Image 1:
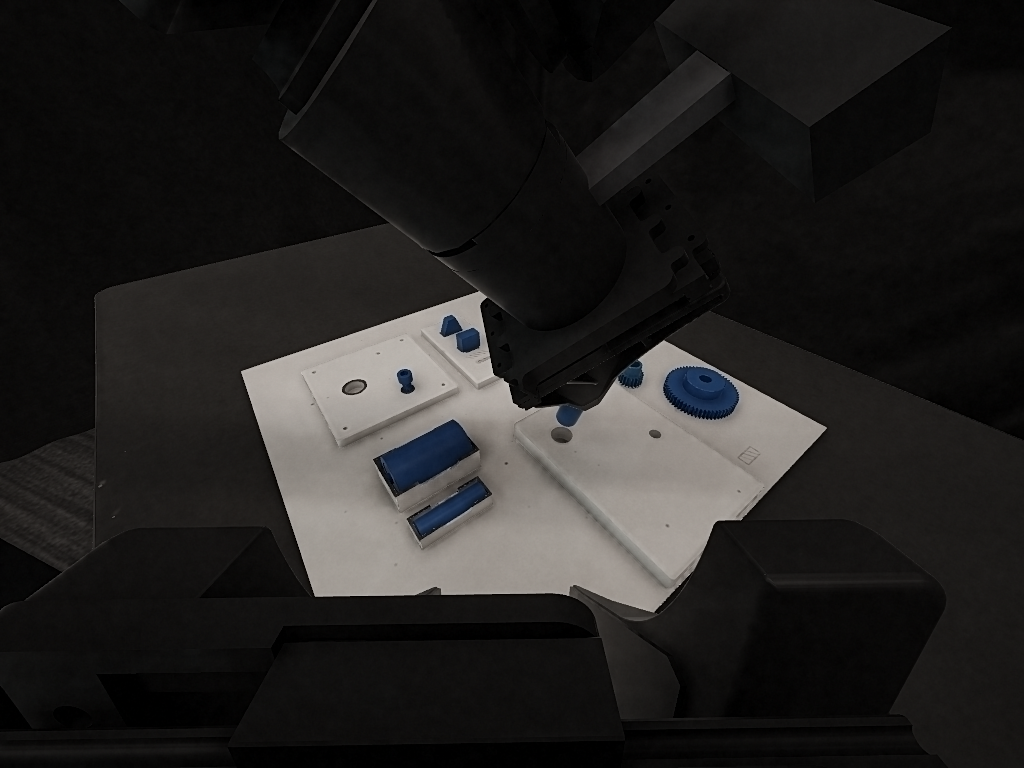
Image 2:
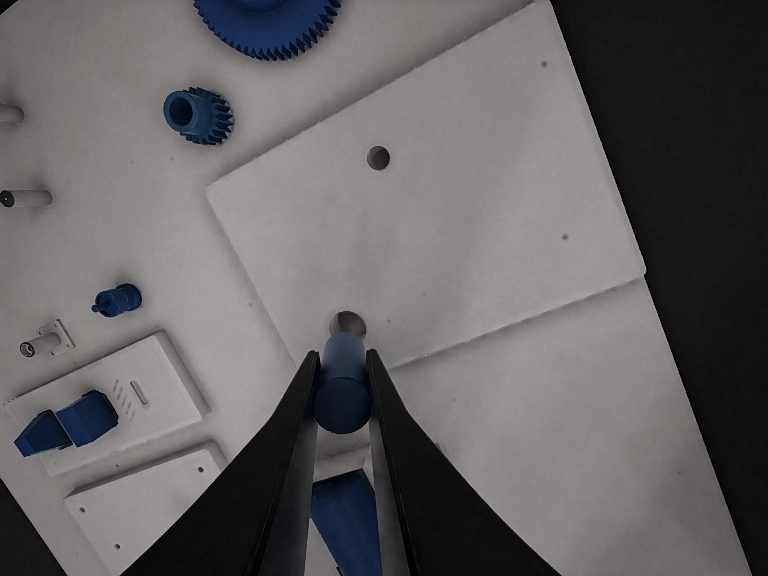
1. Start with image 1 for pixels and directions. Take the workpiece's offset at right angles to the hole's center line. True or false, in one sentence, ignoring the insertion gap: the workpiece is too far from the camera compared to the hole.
False, it is not too far from the camera.
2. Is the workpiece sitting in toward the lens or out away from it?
in
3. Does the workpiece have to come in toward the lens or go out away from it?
out
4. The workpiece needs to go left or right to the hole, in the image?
Left
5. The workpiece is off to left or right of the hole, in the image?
Right
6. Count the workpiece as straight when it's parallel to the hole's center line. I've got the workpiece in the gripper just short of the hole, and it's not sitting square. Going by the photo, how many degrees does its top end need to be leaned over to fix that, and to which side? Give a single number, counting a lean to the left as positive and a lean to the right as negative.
12°
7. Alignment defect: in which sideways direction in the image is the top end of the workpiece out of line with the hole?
Right
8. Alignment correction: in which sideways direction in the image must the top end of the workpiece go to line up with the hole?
Left
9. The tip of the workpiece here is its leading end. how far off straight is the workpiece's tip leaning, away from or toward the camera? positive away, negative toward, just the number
+11°
